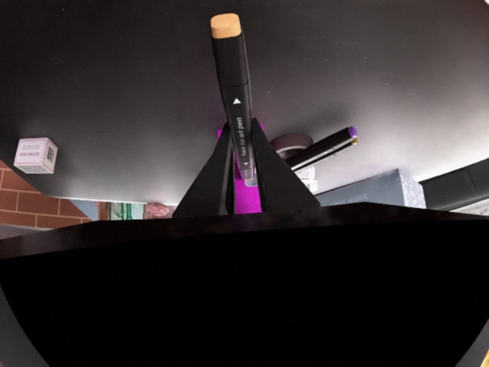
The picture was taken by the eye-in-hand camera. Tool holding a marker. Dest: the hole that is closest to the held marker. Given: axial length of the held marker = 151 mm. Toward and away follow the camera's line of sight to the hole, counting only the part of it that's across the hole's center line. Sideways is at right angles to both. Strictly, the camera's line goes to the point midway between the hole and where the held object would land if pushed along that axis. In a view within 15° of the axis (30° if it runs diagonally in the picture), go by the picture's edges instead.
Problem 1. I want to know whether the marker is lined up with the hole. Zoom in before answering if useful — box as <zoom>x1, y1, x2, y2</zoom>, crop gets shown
<zoom>200, 120, 300, 220</zoom>
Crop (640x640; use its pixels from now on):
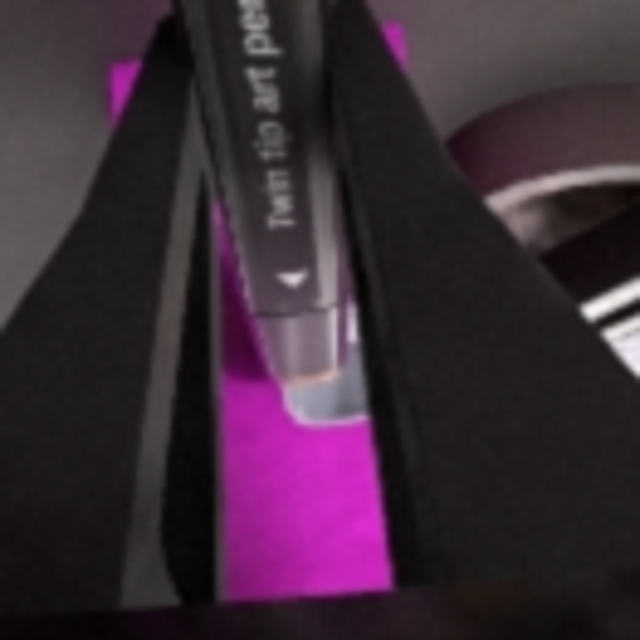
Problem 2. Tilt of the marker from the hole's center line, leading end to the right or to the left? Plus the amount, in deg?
6 degrees left
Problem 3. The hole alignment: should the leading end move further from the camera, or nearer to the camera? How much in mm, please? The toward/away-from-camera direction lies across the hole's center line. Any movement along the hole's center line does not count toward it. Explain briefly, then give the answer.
Leading end at (304, 351), hole at (339, 364)
Gap along the axis ≈ 2.5 mm
Pushed straight in, it lands at (307, 356)
Its miss has a component of 19.7 px further from the camera
Scale that way ≈ 6.57 px/mm
Offset = 19.7 / 6.57 = 3.0 mm
So: 3.0 mm nearer
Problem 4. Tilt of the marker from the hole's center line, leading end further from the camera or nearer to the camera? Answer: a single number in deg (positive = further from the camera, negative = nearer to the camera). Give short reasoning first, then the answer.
If it were straight, the marker would be seen about 18° from end-on
It's seen about 22° from end-on
Its tail end leans 22 - 18 = 4° further from the camera, so its leading end points nearer to the camera
So: -4
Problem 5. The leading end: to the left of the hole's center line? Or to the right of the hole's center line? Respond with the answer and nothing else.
Left
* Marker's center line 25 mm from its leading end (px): (294, 278)
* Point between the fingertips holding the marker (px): (262, 39)
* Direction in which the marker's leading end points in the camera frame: [0.07, 0.34, 0.94]
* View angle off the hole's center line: 17 degrees
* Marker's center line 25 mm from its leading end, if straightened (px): (280, 297)
